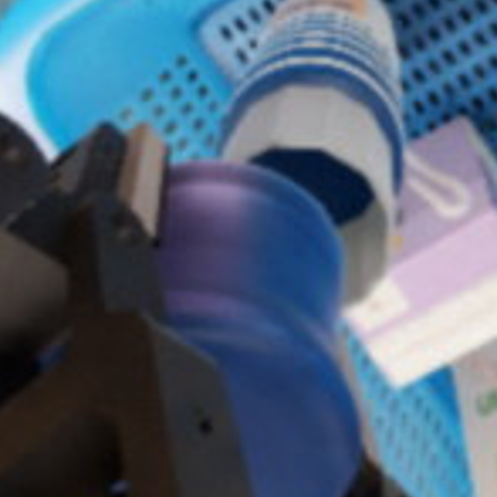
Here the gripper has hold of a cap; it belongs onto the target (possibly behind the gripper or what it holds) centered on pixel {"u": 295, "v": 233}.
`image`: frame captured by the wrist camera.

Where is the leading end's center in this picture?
(218, 266)
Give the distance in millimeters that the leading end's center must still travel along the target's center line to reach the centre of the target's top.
14 mm
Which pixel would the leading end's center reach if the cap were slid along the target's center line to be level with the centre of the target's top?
(231, 229)
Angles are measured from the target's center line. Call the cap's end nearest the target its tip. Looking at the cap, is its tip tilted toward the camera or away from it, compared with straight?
toward
